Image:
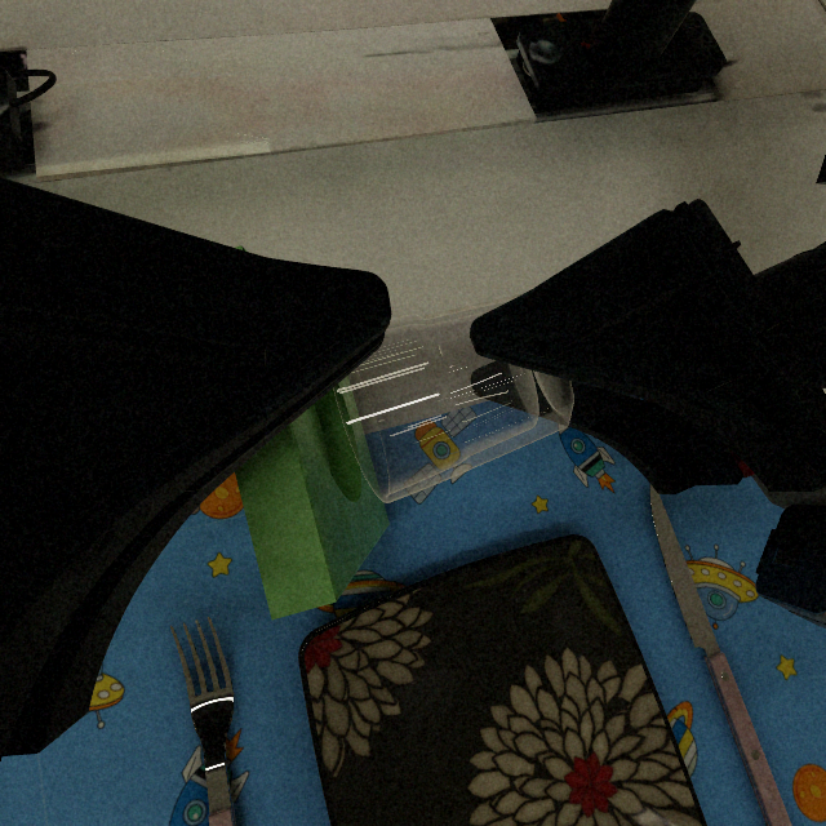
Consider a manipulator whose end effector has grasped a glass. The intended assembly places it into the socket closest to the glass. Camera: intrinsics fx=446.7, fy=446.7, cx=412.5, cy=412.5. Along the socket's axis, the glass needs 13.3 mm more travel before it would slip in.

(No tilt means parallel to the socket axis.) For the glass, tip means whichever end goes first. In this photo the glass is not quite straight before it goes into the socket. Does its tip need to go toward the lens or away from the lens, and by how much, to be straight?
Toward the lens, 2°
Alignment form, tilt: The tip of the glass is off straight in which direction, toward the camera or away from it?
The tip is off straight by 2° away from the camera.
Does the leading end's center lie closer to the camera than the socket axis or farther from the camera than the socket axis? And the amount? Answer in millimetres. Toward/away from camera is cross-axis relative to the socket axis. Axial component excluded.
Can't tell exactly from this view: probably between 9 mm closer and 4 mm farther. A closer look or another angle would help.
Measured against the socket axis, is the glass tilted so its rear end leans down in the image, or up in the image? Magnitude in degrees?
Up, 1 deg
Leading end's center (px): (361, 418)
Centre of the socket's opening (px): (333, 416)
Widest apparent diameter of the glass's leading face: 178 px
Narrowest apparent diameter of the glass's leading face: 34 px
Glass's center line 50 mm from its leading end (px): (461, 386)
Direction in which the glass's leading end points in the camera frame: [-0.95, 0.30, 0.07]
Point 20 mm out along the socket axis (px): (372, 404)
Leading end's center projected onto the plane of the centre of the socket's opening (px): (335, 426)
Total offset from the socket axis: 6 mm
